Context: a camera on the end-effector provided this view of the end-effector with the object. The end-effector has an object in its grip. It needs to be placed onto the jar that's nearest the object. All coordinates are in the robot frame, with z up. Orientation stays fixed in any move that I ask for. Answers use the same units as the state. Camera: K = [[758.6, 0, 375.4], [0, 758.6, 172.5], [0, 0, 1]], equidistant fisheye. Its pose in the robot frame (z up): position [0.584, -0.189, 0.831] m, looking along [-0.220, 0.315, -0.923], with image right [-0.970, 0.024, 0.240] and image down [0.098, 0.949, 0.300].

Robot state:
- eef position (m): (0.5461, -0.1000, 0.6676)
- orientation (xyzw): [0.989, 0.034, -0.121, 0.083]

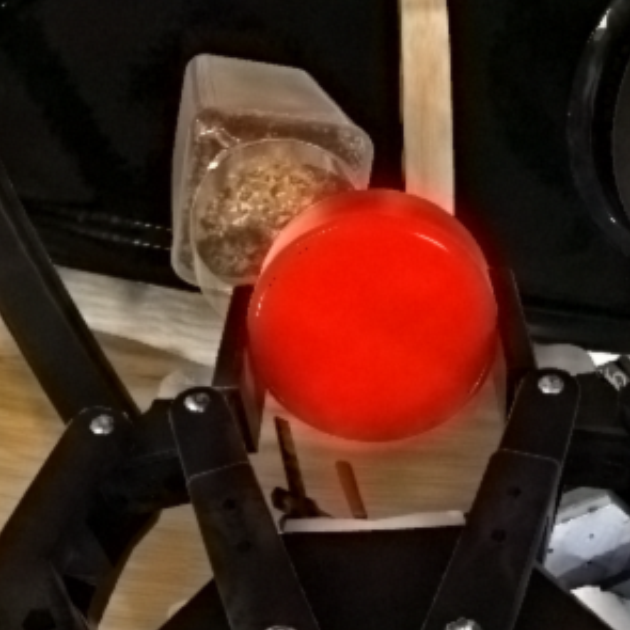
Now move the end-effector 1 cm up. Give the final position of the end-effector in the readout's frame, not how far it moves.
(0.5461, -0.1000, 0.6776)

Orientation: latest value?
[0.989, 0.034, -0.121, 0.083]

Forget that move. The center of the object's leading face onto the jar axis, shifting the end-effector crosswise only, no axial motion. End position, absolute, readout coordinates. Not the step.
(0.5639, -0.1040, 0.6676)
